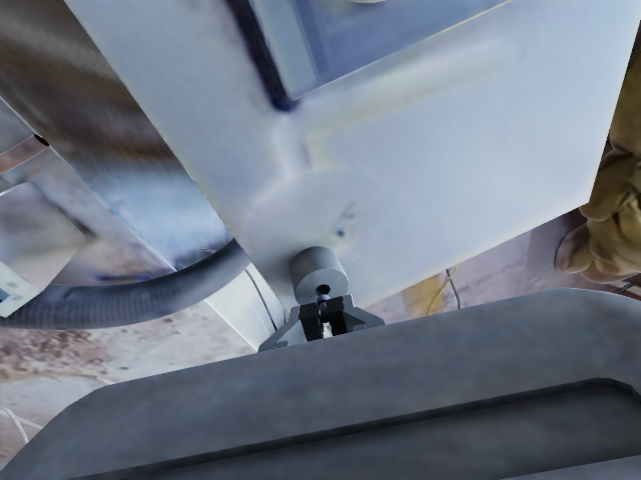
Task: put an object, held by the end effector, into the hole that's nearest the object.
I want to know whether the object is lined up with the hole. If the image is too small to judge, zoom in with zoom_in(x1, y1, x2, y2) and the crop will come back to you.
zoom_in(280, 250, 390, 360)
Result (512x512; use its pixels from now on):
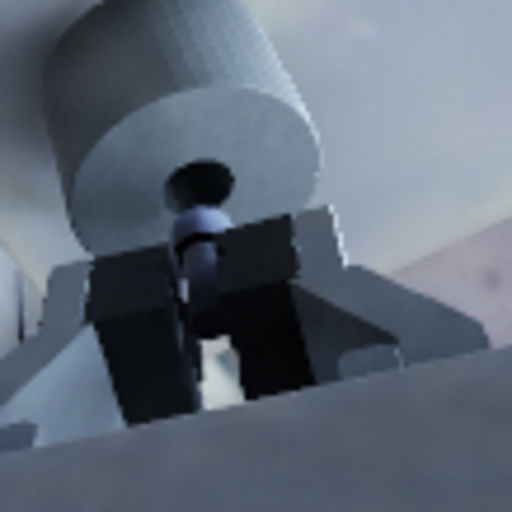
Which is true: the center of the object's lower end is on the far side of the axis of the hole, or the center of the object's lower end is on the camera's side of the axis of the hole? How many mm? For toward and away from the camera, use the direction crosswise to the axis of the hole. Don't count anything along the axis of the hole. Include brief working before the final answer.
Leading end at (201, 231), hole at (197, 188)
Gap along the axis ≈ 4.6 mm
Pushed straight in, it lands at (192, 207)
Its miss has a component of 15.5 px away from the camera
Scale that way ≈ 5.42 px/mm
Offset = 15.5 / 5.42 = 2.9 mm
So: Far side, 2.9 mm
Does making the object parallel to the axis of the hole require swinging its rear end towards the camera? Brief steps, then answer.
Leading end at (201, 231)
10 mm back along its center line: (206, 284)
If it were straight, that would be at (222, 288)
The difference has a component of 8.2 px towards the camera
At about 5.49 px/mm, that's 8.2 / 5.49 = 1.5 mm
Its rear end leans asin(1.5 / 10) = 9° that way, so its leading end points away from the camera
So: No
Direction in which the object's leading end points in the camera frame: [-0.04, -0.45, 0.89]
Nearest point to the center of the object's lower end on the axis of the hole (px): (207, 212)
